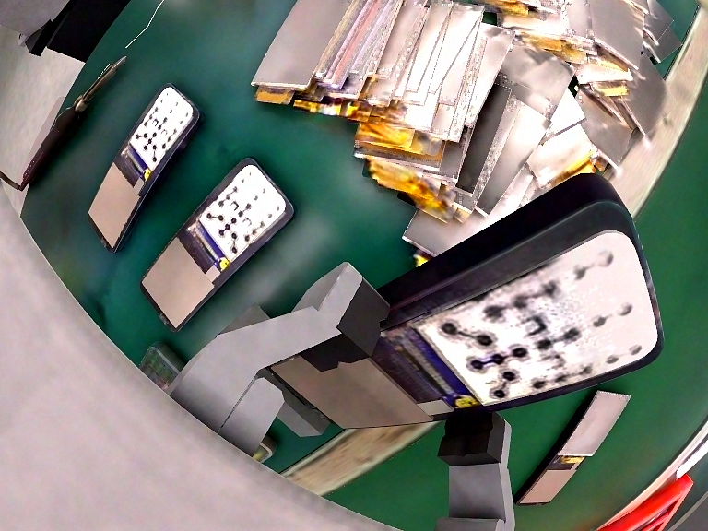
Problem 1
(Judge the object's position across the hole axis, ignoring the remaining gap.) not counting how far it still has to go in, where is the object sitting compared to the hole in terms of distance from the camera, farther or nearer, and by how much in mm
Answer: nearer, 7.6 mm

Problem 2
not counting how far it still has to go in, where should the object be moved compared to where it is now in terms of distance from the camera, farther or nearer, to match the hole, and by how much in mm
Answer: farther, 7.6 mm

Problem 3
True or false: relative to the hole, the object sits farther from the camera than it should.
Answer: False

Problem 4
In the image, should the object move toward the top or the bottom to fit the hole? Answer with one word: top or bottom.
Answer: top

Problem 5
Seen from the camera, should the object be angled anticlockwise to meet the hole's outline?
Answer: No

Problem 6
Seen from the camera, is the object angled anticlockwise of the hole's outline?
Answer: Yes

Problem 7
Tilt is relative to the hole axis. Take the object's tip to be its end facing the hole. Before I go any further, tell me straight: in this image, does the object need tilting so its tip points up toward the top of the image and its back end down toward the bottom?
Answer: No

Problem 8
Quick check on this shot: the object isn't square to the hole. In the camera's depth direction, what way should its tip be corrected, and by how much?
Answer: Away from the camera, 4°

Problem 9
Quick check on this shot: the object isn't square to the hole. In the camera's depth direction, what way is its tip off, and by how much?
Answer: Toward the camera, 4°
